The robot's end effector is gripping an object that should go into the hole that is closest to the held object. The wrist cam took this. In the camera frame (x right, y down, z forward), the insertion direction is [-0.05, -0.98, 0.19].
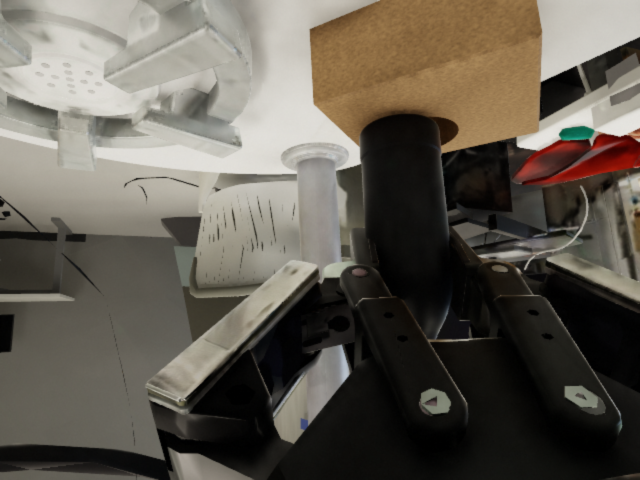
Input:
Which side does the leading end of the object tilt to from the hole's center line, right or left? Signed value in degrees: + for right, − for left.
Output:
1
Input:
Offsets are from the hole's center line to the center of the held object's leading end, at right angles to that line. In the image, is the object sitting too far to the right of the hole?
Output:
No
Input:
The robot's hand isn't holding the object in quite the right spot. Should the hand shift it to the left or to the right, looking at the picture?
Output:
It should shift it to the right.
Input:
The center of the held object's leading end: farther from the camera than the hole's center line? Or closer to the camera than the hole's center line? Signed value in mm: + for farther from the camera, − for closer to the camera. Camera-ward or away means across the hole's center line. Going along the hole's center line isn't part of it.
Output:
-10
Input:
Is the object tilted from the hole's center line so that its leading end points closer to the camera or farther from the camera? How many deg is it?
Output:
0 deg
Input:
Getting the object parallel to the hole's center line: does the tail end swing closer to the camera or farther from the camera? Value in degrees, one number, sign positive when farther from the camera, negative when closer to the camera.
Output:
0
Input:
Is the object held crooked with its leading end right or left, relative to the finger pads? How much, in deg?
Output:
Left, 1 deg
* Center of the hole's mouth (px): (416, 136)
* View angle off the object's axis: 65 deg
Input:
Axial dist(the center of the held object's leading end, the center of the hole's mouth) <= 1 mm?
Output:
Yes
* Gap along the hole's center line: 1 mm
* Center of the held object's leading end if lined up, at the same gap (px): (416, 138)
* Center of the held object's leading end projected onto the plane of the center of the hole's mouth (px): (398, 129)
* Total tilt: 1 deg
